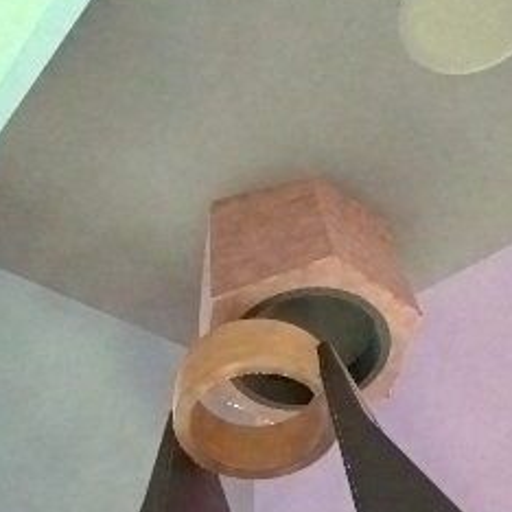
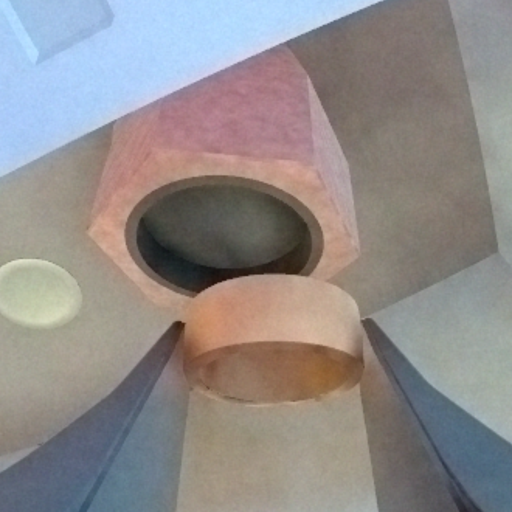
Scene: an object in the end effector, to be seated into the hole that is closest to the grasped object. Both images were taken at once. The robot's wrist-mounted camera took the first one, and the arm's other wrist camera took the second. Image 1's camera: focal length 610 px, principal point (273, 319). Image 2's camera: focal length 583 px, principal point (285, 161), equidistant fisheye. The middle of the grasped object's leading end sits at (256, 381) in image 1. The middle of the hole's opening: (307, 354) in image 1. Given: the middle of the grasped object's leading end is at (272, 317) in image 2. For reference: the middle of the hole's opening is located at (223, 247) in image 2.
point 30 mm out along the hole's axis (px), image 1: (324, 438)
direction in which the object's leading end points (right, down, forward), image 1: [-0.05, -0.59, 0.81]
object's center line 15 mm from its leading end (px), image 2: (273, 375)
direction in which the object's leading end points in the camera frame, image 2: [-0.02, -0.73, 0.68]
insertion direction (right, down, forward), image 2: [-0.02, -0.67, 0.74]
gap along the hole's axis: 13.0 mm
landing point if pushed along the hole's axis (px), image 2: (272, 274)
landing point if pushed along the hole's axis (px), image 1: (253, 347)
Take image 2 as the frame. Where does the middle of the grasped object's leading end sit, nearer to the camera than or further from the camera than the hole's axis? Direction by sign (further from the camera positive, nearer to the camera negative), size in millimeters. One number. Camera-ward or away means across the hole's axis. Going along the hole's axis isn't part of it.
10.1
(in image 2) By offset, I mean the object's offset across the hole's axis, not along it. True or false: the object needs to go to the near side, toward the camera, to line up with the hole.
True
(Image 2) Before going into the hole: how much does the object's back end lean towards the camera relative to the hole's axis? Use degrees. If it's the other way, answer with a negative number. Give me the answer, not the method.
-5
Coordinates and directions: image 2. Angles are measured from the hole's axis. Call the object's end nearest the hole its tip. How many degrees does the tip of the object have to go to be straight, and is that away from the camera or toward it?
5°, away from the camera
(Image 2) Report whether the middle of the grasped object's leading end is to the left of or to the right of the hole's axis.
right
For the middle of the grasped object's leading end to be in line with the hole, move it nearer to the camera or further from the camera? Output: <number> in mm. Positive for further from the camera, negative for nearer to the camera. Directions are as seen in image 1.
5.7
